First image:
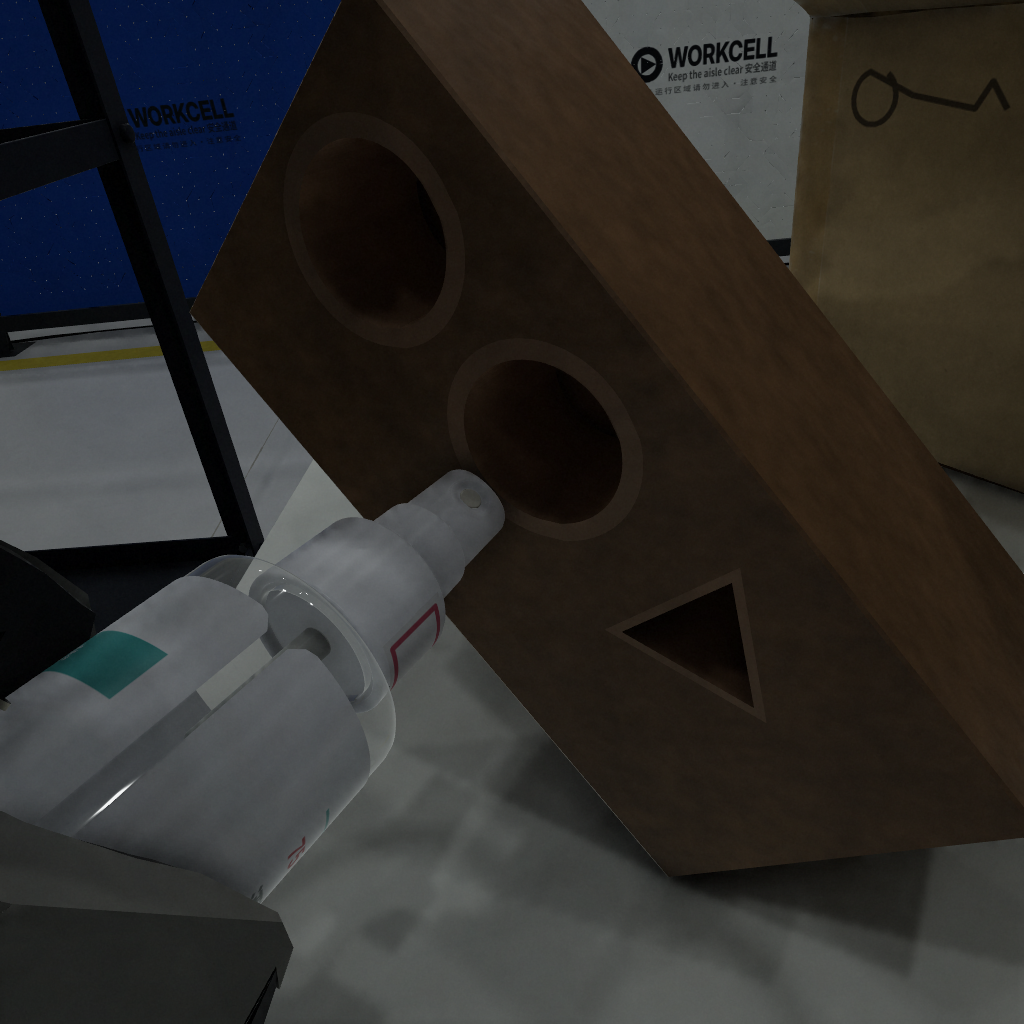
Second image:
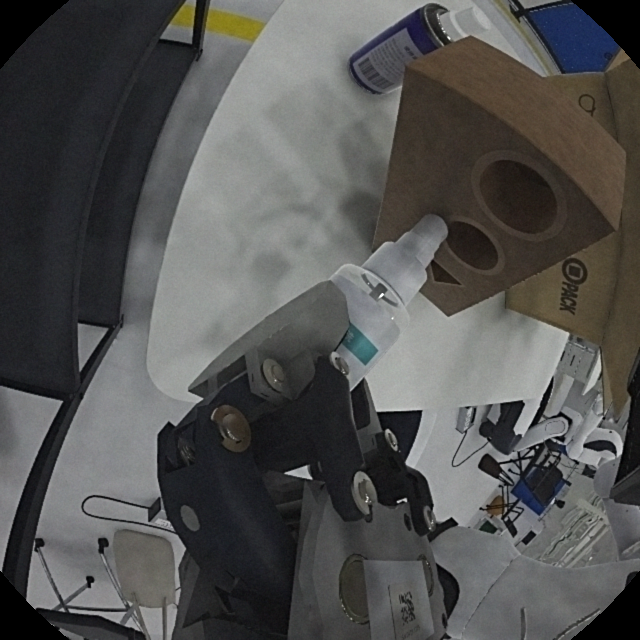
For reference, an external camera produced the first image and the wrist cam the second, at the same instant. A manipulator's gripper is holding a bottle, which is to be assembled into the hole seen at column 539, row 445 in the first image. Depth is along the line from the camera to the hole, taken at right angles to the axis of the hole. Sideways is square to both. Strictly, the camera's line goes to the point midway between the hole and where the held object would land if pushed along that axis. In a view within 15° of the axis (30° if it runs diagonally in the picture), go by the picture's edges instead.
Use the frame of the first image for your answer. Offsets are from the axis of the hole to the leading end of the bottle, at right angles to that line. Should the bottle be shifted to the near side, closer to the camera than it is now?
Yes
